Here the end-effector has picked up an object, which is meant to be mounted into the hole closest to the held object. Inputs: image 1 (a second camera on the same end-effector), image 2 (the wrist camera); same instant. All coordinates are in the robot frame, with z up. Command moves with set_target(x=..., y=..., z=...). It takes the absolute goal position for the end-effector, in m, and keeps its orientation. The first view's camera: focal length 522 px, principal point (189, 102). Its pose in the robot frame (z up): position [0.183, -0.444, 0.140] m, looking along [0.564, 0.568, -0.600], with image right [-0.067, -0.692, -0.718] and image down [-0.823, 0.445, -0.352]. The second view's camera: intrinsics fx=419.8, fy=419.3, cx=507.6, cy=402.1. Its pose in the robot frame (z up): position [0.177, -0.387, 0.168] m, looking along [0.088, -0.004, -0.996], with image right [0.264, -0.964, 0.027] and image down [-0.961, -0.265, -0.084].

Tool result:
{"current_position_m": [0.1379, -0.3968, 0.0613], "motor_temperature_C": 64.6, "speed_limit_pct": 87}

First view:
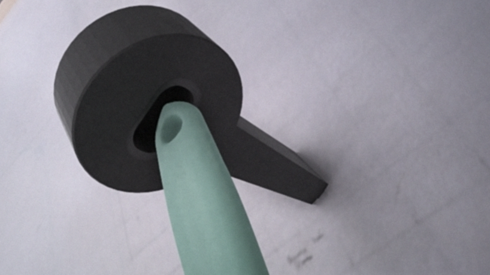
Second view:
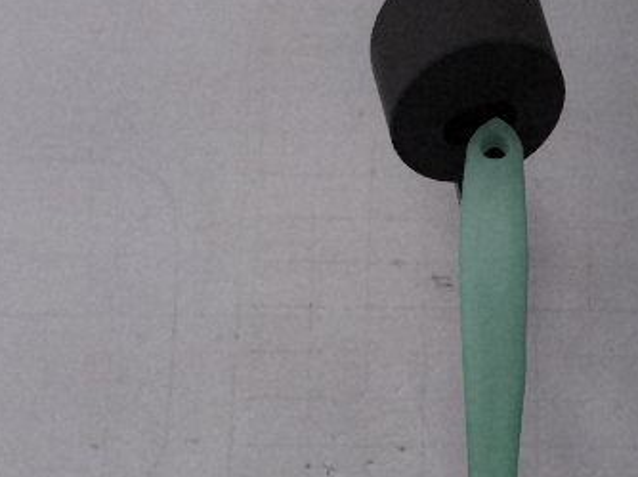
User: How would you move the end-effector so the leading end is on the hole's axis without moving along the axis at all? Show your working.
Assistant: Now at [0.1379, -0.3968, 0.0613]
Move by [-0.0021, 0.0035, -0.0007]
x: 0.1379 - 0.0021 = 0.1358
y: -0.3968 + 0.0035 = -0.3933
z: 0.0613 - 0.0007 = 0.0606
Answer: set_target(x=0.1358, y=-0.3933, z=0.0606)
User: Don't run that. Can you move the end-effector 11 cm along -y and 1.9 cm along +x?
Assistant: set_target(x=0.1569, y=-0.5068, z=0.0613)
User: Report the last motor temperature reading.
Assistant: 64.6 C
